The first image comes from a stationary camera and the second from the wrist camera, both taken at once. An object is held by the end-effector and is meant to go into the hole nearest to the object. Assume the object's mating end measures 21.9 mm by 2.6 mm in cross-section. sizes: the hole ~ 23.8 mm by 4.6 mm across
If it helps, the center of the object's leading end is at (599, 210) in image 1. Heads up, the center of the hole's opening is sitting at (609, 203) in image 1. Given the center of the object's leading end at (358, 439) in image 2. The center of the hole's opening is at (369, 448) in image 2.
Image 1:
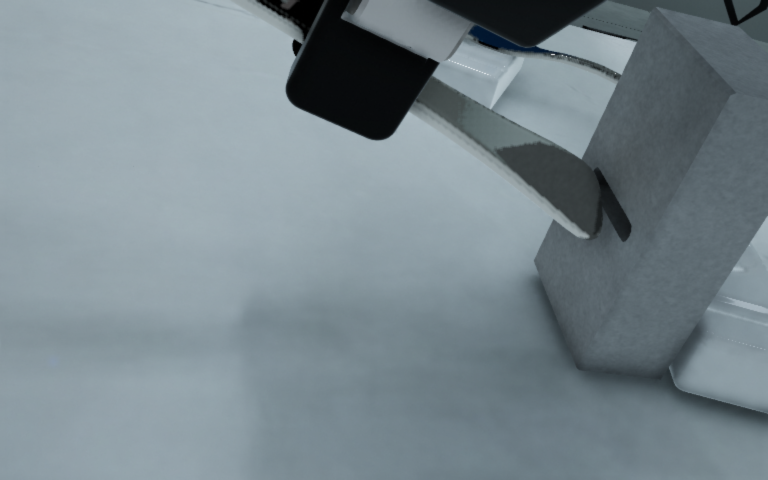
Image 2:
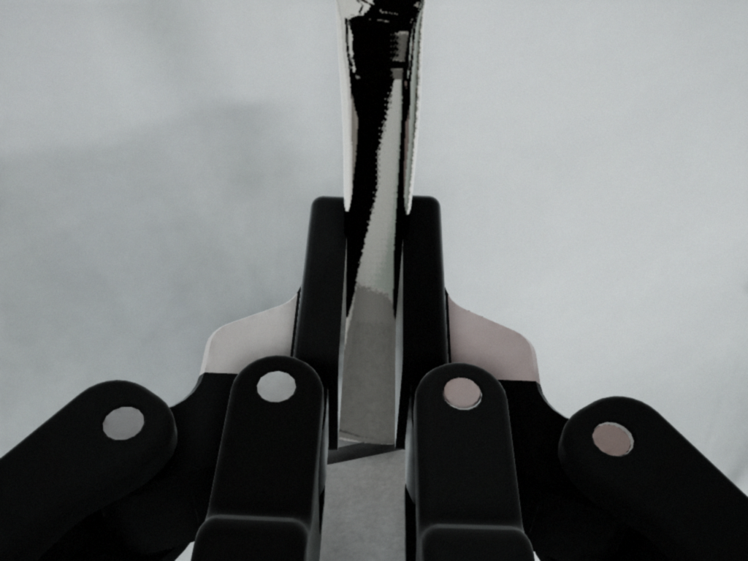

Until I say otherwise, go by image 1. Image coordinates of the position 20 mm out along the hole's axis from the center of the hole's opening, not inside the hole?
(523, 188)

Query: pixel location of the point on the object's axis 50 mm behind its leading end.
(405, 90)

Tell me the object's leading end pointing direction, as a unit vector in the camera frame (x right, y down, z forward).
[0.82, 0.44, 0.35]

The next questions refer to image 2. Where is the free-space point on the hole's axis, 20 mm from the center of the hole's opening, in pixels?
(358, 382)

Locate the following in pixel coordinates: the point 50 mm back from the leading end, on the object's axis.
(362, 311)

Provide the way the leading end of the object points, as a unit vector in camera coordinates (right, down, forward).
[-0.03, 0.60, 0.80]

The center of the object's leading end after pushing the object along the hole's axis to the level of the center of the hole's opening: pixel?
(359, 447)

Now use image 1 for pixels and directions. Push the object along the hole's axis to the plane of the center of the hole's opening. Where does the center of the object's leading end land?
(611, 212)

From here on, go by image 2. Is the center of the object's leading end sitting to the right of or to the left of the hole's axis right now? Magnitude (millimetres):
Left, 2.1 mm

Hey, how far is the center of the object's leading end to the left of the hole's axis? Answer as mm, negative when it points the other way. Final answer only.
2.1

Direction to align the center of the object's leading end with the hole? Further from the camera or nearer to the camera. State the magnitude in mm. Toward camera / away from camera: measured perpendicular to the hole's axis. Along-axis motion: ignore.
Nearer, 0.8 mm

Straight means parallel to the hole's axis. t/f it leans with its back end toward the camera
true

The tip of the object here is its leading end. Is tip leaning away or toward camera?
away

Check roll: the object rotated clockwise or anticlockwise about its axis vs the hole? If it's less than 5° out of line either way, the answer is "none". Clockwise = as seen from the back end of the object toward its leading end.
Clockwise

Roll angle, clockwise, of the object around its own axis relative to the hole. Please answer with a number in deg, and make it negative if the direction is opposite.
17

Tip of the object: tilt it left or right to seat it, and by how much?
Right by 5°

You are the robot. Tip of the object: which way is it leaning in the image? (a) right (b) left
b
